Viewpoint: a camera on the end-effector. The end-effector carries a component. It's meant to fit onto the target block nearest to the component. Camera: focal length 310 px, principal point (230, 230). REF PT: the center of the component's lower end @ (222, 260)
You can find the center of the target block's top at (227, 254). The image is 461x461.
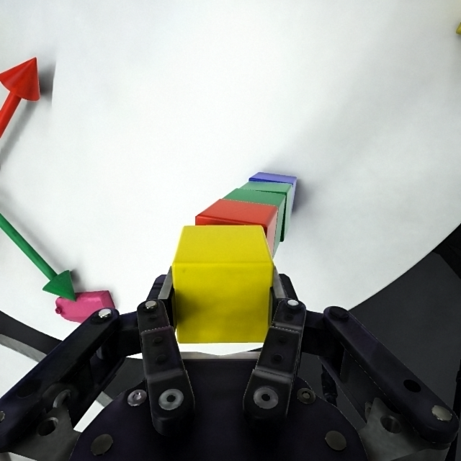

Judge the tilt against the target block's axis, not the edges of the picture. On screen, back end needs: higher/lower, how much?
Higher, 3°

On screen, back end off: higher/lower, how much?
Lower, 3°

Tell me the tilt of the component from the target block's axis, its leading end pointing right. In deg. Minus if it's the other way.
-17

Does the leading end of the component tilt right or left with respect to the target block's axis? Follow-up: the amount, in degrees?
17° left

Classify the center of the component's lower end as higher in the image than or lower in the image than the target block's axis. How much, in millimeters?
0.1 mm lower

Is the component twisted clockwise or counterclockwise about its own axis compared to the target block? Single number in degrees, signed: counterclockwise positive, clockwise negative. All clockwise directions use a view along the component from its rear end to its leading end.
3
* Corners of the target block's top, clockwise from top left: (194, 215), (267, 226), (260, 293), (193, 279)
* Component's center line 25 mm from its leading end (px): (222, 280)
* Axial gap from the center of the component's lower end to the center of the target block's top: 9.1 mm
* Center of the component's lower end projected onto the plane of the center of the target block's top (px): (226, 254)
